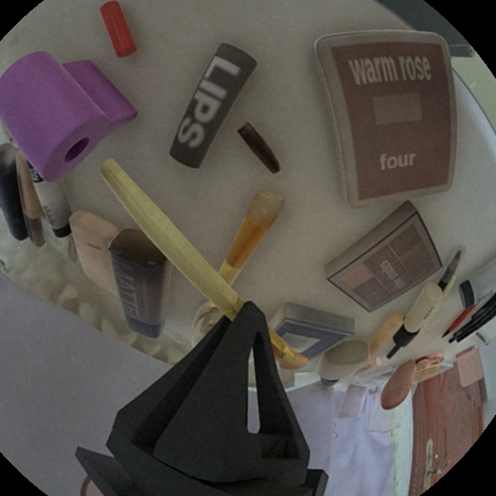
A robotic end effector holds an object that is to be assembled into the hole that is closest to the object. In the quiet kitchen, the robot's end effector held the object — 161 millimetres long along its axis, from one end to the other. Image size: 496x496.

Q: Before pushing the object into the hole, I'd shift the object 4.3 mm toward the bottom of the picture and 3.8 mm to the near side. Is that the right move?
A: Not yet. Swing the object's tail end 3° toward the top of the picture and 3° to the far side, pivoting on its leading end. Then make that move, and guide it straight in.
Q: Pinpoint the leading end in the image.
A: (104, 163)
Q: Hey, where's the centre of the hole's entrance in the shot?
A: (76, 149)
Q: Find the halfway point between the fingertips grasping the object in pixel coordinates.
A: (246, 311)
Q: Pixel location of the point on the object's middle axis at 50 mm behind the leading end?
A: (187, 257)
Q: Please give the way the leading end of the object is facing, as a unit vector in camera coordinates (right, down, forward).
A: [-0.58, -0.71, -0.40]
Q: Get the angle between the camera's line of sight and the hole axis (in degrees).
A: 70°
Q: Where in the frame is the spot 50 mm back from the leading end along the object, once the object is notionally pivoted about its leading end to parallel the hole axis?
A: (189, 251)
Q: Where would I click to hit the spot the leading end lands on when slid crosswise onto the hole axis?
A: (94, 170)
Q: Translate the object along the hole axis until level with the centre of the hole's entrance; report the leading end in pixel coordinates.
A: (87, 144)
